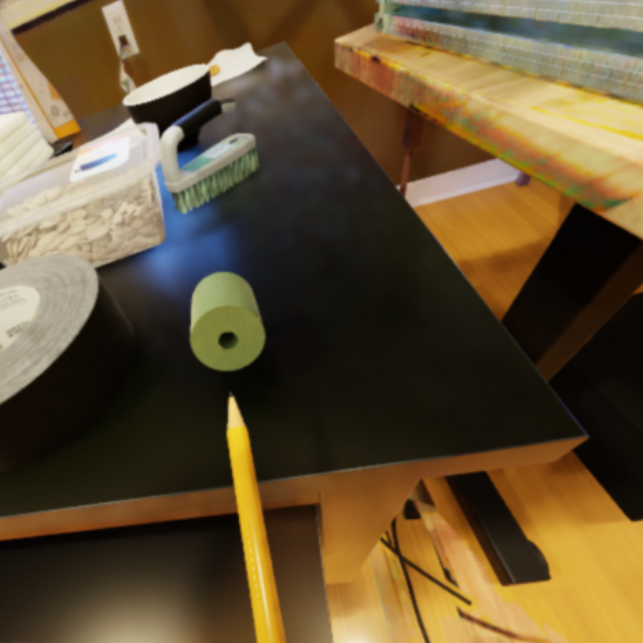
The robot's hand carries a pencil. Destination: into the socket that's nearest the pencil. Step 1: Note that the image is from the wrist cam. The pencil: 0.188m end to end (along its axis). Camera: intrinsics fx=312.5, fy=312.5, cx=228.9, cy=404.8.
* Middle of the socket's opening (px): [228, 340]
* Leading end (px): [230, 391]
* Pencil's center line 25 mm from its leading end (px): [240, 450]
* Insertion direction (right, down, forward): [-0.07, -0.67, 0.74]
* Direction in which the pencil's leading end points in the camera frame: [-0.14, -0.88, 0.46]
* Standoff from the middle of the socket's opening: 32.7 mm
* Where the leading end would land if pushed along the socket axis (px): [225, 348]
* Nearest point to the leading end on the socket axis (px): [233, 383]
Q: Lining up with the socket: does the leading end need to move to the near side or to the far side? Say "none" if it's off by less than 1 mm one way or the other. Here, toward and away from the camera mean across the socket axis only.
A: Near side
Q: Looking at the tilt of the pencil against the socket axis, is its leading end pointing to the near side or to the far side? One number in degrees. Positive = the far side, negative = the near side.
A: -20.3
